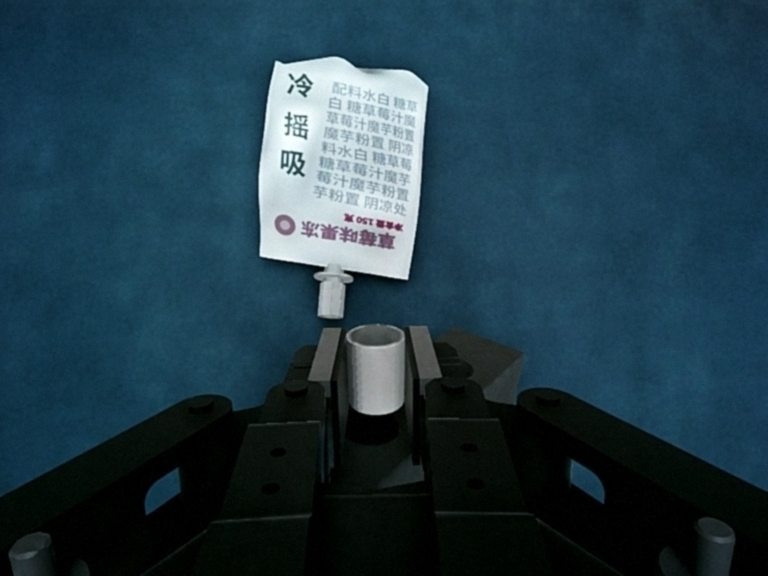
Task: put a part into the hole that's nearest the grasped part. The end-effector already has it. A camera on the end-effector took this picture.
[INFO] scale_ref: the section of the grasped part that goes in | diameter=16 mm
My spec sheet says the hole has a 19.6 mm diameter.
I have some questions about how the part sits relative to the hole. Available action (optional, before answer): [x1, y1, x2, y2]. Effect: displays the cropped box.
[270, 320, 470, 520]
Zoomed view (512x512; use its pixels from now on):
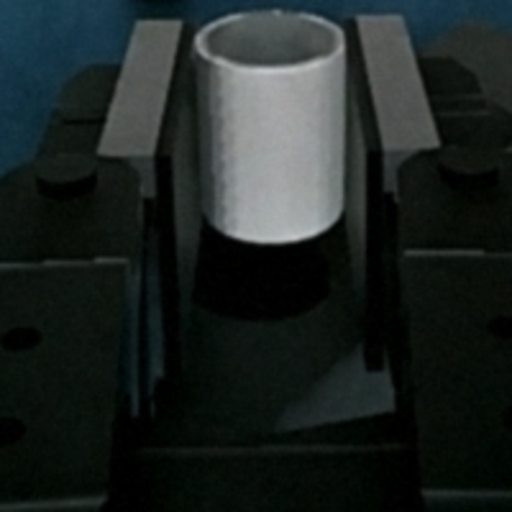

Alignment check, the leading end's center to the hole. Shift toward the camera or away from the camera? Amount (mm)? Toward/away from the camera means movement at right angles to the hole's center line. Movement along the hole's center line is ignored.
away, 6.2 mm

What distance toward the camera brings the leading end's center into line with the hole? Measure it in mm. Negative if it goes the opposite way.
-6.2

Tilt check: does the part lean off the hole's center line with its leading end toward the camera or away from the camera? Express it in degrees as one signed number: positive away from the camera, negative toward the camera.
-1
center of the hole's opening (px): (250, 269)
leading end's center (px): (272, 207)
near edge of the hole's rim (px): (243, 319)
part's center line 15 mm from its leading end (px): (271, 84)
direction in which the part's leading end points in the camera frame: [0.01, 0.95, 0.32]
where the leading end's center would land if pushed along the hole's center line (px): (260, 302)
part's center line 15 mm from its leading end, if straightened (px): (288, 87)
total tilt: 7 deg
